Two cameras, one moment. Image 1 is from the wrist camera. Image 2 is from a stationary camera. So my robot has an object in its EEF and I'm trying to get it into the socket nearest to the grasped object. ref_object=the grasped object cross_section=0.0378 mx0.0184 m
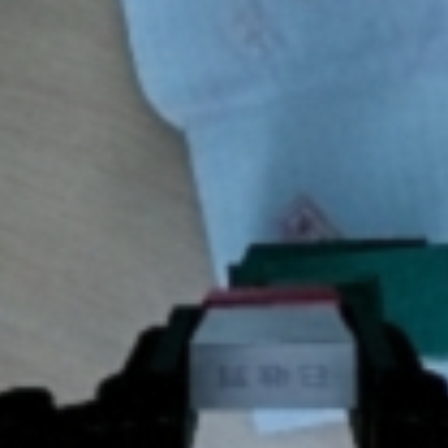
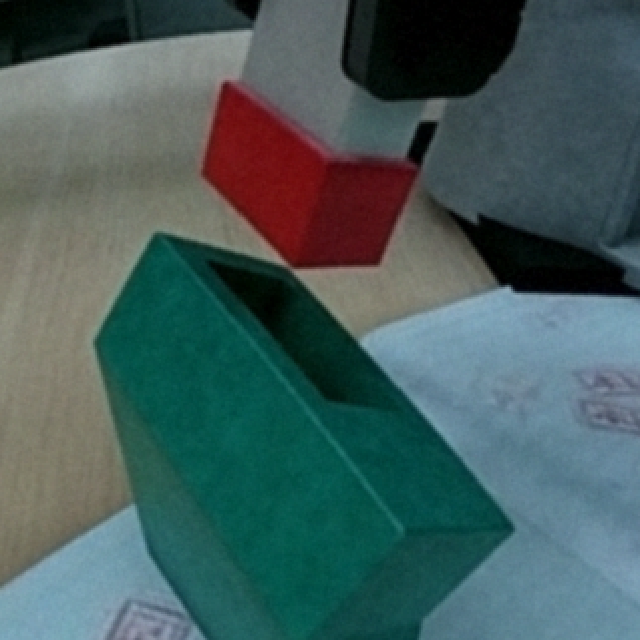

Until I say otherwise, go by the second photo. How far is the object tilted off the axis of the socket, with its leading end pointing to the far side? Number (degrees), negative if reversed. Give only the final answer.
14
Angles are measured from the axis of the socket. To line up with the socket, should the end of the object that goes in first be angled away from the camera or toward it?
toward
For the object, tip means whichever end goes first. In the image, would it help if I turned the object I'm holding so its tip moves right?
No
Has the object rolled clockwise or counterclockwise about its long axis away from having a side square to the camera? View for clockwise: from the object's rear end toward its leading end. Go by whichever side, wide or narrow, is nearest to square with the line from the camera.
Counterclockwise
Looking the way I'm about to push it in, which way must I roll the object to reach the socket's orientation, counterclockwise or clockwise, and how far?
Counterclockwise, 5°.
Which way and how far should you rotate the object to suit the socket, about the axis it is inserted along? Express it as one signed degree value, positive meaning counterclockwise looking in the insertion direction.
+5°
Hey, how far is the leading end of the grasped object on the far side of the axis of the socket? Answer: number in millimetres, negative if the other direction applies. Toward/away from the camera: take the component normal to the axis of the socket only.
8
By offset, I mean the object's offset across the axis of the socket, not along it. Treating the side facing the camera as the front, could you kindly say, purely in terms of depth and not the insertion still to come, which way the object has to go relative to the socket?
Toward the front
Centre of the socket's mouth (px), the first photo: (319,309)
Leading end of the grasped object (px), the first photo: (272,318)
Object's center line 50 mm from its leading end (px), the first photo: (272,358)
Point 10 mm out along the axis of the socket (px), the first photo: (322,303)
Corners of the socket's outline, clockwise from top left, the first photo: (253,282), (377,270), (388,338), (259,350)
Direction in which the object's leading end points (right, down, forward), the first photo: [-0.01, -0.03, 1.00]
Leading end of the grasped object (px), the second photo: (285,216)
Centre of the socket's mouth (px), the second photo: (303,332)
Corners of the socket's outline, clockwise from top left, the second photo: (203,258), (285,280), (405,413), (326,401)
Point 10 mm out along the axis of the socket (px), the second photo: (334,290)
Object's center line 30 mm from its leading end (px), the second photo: (332,70)
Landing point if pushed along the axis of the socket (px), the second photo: (243,278)
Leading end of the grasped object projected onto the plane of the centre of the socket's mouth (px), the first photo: (271,327)
